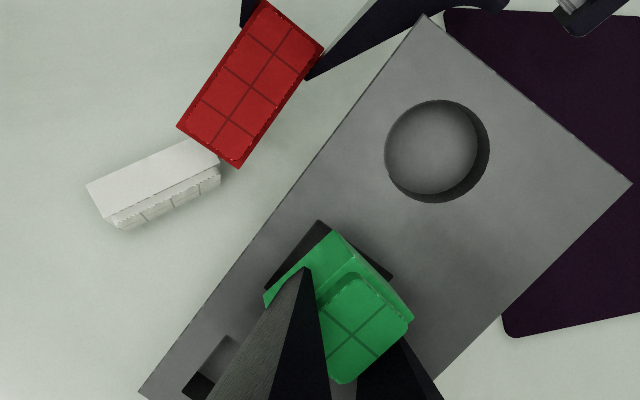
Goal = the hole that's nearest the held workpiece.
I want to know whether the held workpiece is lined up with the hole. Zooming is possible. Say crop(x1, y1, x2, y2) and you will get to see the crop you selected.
crop(250, 180, 470, 400)
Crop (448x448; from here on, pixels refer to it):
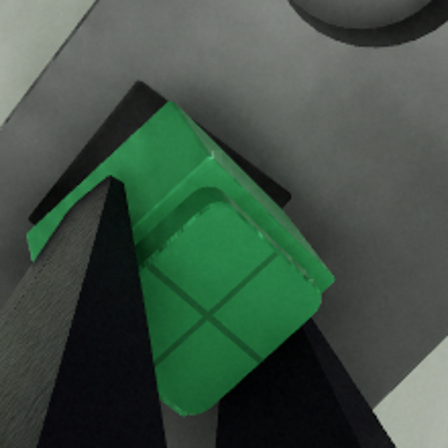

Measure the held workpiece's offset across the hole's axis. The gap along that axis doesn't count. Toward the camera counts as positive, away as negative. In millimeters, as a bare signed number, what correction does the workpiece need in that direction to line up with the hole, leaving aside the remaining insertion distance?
-2.1

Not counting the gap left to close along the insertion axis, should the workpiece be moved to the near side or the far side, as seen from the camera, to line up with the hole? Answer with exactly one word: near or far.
far

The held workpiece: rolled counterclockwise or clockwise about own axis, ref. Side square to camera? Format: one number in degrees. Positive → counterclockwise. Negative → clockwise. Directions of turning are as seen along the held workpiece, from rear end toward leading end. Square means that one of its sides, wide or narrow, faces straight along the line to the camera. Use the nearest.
18

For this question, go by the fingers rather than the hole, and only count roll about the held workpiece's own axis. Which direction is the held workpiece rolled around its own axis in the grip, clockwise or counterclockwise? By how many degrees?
Clockwise, 10°

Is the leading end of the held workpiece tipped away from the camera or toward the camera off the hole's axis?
Toward

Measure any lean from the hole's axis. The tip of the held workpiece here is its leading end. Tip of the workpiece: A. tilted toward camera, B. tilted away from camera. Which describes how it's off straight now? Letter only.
A

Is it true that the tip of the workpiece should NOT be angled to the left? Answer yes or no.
yes

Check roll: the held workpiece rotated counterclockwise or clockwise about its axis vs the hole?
Clockwise

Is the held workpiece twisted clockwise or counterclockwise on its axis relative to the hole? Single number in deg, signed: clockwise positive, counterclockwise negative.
11
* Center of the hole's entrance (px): (157, 207)
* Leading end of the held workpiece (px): (160, 224)
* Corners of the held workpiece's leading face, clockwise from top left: (24, 235), (170, 98), (286, 213), (151, 337)
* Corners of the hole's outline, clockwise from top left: (138, 78), (293, 195), (175, 328), (26, 219)
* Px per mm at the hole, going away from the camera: 5.2
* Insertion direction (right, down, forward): [0.10, -0.23, 0.97]
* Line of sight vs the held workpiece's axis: 35°
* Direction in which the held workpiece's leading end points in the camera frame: [-0.25, -0.33, 0.91]
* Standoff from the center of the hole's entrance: 10.4 mm
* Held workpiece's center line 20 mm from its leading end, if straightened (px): (149, 287)
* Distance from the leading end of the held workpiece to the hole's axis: 2.4 mm
